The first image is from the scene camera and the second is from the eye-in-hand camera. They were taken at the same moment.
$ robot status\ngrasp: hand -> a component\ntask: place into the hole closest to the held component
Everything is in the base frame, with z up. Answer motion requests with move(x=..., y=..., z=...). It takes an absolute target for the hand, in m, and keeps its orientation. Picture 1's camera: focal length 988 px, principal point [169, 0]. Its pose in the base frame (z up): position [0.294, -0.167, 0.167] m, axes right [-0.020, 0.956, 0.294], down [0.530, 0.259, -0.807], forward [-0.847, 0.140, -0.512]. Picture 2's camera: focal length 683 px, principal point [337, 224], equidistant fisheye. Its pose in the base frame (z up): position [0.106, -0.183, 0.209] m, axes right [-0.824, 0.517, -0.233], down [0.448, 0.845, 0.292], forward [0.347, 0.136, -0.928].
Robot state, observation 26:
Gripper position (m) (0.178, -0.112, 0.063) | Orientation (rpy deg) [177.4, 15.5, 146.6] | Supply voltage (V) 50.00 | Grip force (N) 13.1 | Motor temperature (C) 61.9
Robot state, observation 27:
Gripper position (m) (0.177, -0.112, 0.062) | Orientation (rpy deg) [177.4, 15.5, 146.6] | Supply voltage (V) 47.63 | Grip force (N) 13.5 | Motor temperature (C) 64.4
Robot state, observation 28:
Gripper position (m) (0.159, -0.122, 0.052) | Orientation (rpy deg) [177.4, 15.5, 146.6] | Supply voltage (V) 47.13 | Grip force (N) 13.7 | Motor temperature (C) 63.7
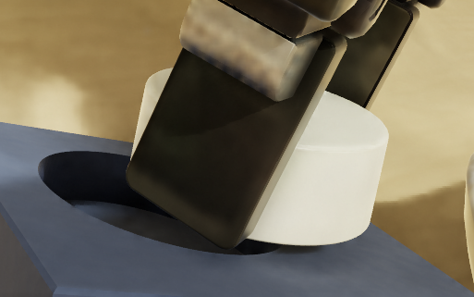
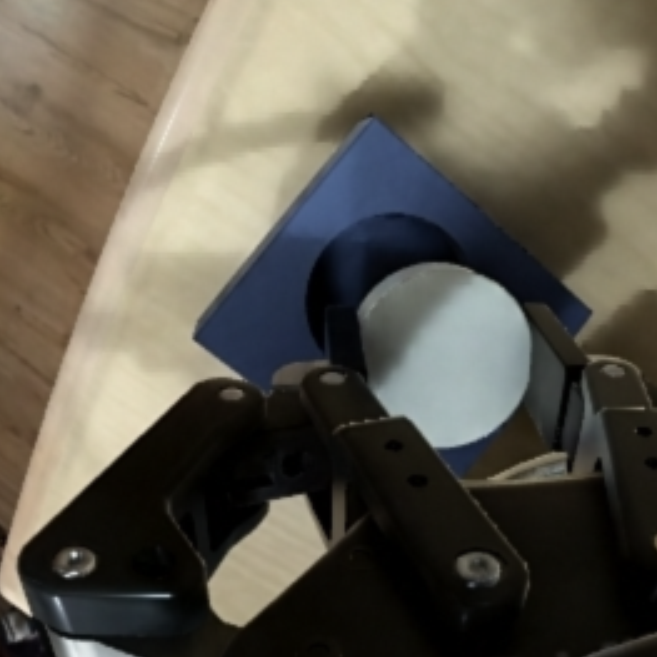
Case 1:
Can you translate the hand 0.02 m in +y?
move(x=0.159, y=-0.102, z=0.052)

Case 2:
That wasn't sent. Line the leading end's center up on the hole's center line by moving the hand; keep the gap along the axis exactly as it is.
move(x=0.161, y=-0.137, z=0.053)

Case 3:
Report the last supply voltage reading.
47.13 V

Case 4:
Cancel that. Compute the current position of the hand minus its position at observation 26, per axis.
(-0.019, -0.010, -0.011)
